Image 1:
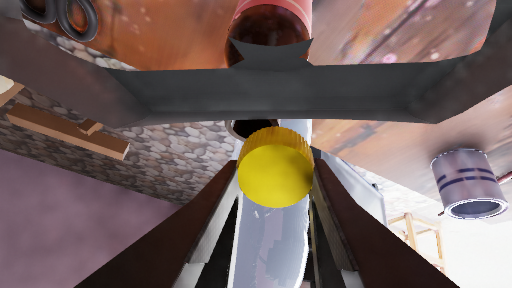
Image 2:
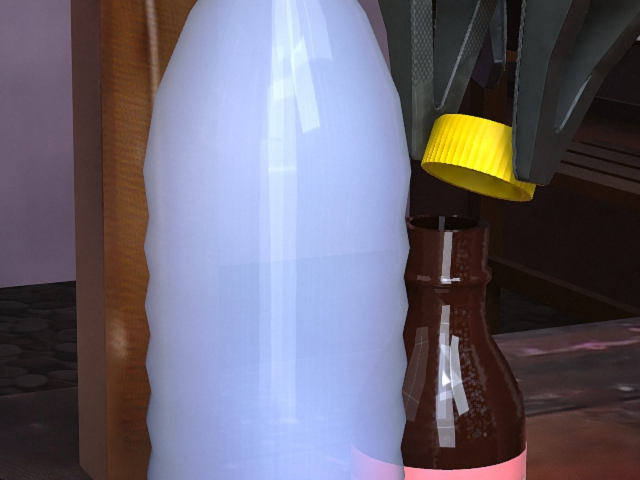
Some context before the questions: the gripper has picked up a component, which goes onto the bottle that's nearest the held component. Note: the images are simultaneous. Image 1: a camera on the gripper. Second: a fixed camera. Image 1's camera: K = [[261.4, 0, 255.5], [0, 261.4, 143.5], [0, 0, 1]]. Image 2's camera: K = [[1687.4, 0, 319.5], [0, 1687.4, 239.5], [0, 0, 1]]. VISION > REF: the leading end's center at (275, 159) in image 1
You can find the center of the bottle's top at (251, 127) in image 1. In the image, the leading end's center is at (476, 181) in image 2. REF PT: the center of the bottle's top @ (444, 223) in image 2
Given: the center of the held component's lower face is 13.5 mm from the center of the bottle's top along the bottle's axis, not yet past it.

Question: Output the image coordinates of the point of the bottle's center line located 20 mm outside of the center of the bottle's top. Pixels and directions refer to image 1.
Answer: (244, 164)

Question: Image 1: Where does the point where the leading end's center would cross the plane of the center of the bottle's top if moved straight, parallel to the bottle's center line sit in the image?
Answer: (278, 135)

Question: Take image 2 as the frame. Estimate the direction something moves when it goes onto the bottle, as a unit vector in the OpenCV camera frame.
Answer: [-0.01, 0.98, 0.21]

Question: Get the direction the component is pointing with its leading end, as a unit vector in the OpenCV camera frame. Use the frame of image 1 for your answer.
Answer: [0.09, -0.46, 0.89]

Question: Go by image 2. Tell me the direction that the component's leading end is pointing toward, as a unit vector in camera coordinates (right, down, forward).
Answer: [-0.30, 0.94, -0.13]

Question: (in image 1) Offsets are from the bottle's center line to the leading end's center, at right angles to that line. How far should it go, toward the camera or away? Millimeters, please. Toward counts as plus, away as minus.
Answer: +2.8 mm

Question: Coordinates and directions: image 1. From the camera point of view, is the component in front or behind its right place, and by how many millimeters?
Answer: Behind, 2.8 mm

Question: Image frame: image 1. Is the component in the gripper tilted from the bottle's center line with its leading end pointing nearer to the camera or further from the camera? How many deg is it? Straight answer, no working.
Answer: further, 26 degrees

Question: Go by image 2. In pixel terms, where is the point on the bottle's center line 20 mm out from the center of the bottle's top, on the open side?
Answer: (445, 151)

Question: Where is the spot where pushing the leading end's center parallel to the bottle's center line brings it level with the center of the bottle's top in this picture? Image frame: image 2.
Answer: (474, 230)

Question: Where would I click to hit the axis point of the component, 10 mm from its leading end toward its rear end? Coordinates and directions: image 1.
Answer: (275, 172)
